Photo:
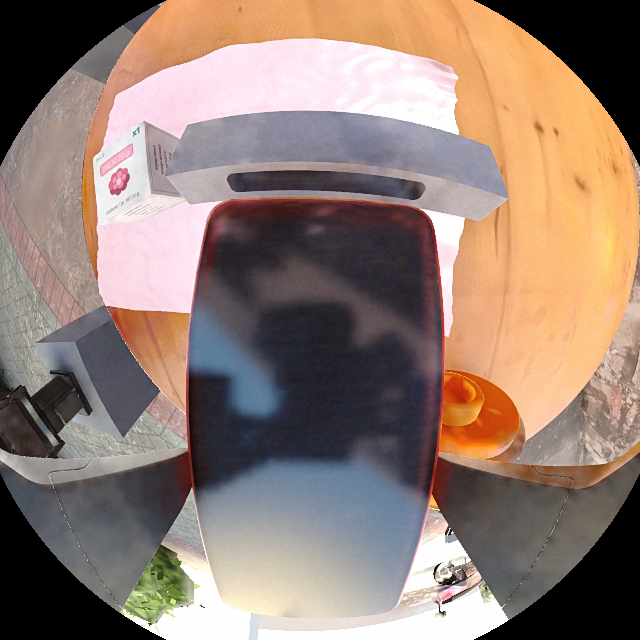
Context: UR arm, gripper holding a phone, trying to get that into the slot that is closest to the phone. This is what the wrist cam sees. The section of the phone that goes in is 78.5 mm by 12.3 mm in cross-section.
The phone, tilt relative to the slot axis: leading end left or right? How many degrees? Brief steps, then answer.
Leading end at (322, 202)
50 mm back along its center line: (316, 351)
If it were straight, that would be at (316, 351)
The difference has a component of 0.0 px left
At about 3.42 px/mm, that's 0.0 / 3.42 = 0.0 mm
Its back end leans asin(0.0 / 50) = 0° that way
Final answer: 0°
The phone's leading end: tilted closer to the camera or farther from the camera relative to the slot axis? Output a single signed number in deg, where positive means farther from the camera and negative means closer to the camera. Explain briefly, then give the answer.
If it were straight, the phone would be seen about 57° from end-on
It's seen about 54° from end-on
Its back end leans 57 - 54 = 3° closer to the camera, so its leading end points farther from the camera
Final answer: +3
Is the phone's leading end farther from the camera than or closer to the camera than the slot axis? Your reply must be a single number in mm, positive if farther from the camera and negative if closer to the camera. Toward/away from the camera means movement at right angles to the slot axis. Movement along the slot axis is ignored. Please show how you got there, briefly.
Leading end at (322, 202), slot at (327, 181)
Gap along the axis ≈ 13.8 mm
Pushed straight in, it lands at (323, 173)
Its miss has a component of 8.2 px closer to the camera
Scale that way ≈ 1.58 px/mm
Offset = 8.2 / 1.58 = 5.2 mm
Final answer: -5.2
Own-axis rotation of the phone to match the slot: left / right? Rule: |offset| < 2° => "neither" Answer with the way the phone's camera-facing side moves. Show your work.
Across its leading end, its midline runs from (224, 204) to (419, 212)
Matched to the slot, that would run from (224, 204) to (419, 212)
So it's rolled about 0°
Final answer: neither
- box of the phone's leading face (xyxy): [222, 193, 421, 218]
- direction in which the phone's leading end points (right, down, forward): [0.03, -0.99, 0.16]
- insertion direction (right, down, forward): [0.03, -0.99, 0.10]
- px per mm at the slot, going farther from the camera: 1.5
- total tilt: 3°
